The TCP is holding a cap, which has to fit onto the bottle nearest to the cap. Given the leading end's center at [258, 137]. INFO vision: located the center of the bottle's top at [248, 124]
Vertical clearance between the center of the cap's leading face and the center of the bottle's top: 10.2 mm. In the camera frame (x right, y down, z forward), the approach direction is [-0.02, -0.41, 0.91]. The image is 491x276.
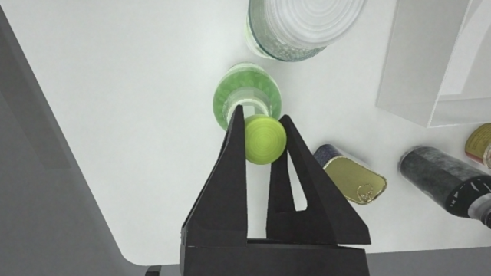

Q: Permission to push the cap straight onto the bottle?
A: No. Swing the cap's rear end 13° to the left and 10° away from the viewer, pivoting on its leading end. Shift the cap 5 mm to the left and 6 mm toward the viewer. Then slide it straight on.
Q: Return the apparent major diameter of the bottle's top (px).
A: 38 px
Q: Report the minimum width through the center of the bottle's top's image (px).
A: 36 px
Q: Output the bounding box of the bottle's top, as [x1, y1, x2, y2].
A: [229, 105, 266, 141]
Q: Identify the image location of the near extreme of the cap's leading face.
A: [254, 114]
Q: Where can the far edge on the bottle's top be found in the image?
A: [250, 141]
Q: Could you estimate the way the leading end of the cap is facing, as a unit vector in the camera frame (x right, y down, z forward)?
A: [-0.21, -0.21, 0.95]
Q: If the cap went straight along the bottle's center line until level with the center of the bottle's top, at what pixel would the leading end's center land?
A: [257, 131]
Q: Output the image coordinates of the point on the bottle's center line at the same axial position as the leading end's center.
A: [248, 129]
